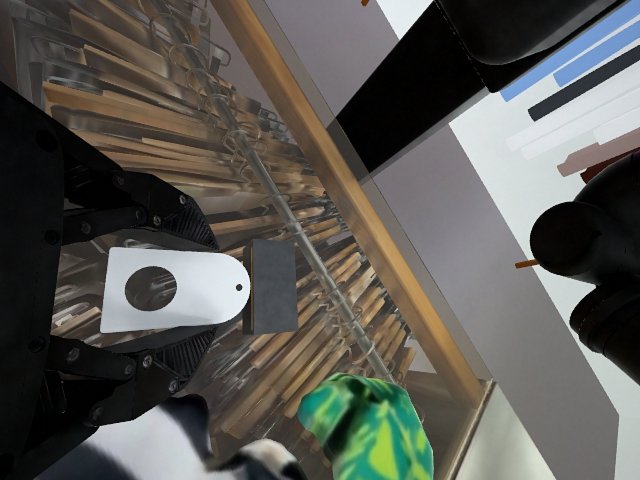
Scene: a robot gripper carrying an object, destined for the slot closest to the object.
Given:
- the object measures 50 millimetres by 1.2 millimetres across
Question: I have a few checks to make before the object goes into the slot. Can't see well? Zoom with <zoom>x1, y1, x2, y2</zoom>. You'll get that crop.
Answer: <zoom>60, 150, 290, 380</zoom>
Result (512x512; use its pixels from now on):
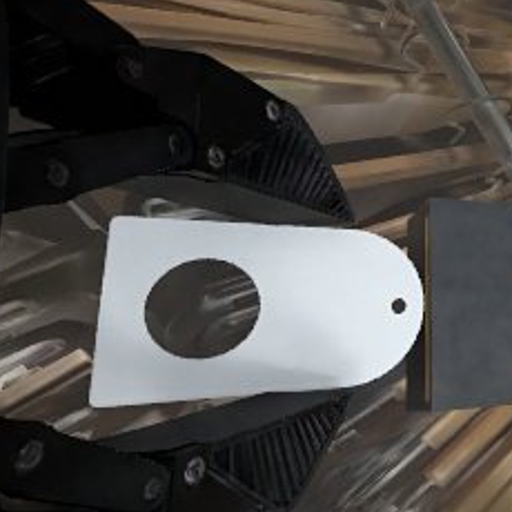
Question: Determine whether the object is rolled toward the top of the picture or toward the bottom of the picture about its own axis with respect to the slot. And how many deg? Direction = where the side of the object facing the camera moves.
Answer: down, 7 degrees
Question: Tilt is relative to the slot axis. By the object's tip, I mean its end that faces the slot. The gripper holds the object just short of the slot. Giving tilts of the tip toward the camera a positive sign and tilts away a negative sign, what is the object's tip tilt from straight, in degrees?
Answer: -4°
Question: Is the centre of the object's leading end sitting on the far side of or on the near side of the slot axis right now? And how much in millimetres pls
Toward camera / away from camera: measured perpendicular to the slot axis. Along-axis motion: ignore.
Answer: Can't tell exactly from this view: probably between 6.0 mm to the near side and 6.0 mm to the far side. I'd look again from closer, or from another side.
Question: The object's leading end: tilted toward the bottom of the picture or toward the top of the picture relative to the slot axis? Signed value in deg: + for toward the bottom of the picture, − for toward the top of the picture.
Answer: 0
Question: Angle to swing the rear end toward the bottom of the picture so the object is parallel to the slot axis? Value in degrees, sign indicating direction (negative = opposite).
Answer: 0
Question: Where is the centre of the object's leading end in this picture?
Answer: (423, 305)
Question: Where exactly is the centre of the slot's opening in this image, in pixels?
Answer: (427, 305)
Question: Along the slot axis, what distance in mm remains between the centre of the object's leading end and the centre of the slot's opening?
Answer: 2.4 mm
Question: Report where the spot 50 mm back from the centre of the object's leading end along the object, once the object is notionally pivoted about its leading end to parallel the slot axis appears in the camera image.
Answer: (260, 306)
